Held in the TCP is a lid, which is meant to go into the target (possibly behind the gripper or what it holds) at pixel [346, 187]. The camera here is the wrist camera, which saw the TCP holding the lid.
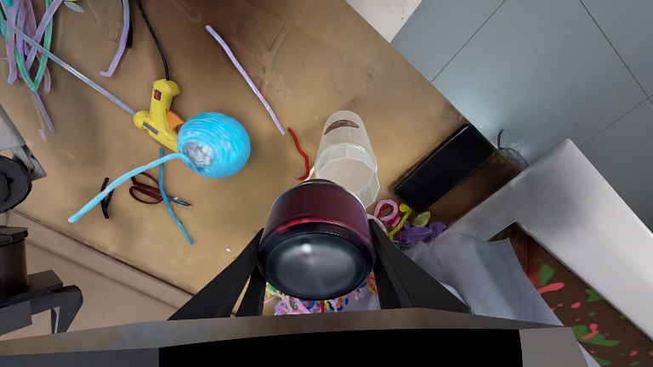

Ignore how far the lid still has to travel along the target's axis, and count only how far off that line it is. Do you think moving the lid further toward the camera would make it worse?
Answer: Yes
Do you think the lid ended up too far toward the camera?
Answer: Yes
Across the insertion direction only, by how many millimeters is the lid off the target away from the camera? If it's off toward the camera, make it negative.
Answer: -3 mm
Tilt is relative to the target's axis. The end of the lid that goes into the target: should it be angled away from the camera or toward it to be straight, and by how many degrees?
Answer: Away from the camera, 3°
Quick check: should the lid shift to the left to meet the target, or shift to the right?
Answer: It should shift to the right.
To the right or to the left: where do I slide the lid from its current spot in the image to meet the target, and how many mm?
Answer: To the right, 23 mm
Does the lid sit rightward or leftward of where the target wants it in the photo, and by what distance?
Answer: Leftward, 23 mm
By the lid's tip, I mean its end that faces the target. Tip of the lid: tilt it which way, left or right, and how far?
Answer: 4° to the right
